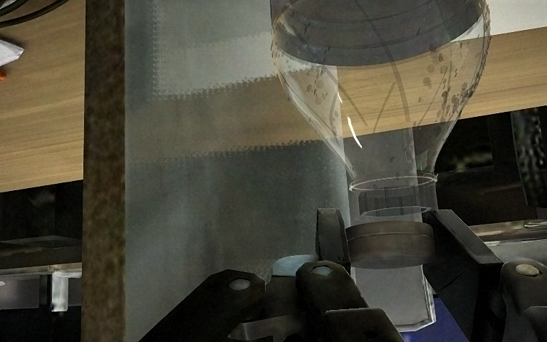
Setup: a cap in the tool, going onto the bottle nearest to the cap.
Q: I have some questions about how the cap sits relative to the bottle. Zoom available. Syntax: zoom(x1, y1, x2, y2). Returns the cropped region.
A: zoom(330, 140, 510, 320)
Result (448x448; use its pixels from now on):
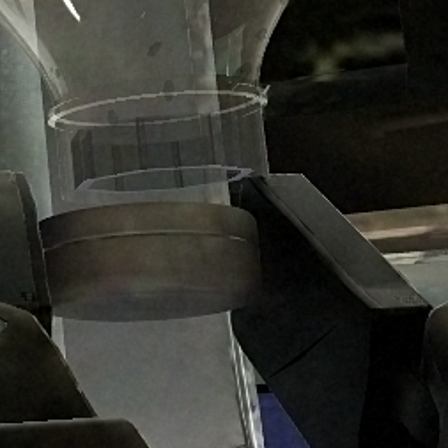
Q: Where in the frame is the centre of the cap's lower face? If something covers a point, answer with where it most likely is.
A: x=139, y=225
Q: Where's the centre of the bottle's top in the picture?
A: x=163, y=180
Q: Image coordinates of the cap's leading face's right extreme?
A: x=256, y=218
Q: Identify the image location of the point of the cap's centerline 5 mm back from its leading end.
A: x=143, y=268
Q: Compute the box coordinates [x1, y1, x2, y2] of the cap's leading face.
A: [27, 200, 256, 247]
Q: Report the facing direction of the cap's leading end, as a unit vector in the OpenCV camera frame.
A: [-0.02, -0.95, 0.31]
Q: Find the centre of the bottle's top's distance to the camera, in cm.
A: 16.8 cm
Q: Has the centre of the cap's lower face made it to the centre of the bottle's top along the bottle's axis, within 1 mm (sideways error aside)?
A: No
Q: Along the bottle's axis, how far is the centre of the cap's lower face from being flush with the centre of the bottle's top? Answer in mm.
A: 5.1 mm
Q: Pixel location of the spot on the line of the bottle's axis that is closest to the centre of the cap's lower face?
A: x=167, y=223
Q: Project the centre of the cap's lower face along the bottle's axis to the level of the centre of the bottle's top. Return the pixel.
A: x=135, y=183
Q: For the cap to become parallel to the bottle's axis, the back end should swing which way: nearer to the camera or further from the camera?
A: Further
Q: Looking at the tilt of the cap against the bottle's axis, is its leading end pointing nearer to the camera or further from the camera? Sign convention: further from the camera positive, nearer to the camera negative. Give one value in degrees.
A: 6
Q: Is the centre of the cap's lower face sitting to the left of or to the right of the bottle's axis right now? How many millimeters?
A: 3.2 mm left
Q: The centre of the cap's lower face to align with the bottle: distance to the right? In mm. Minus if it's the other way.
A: 3.2
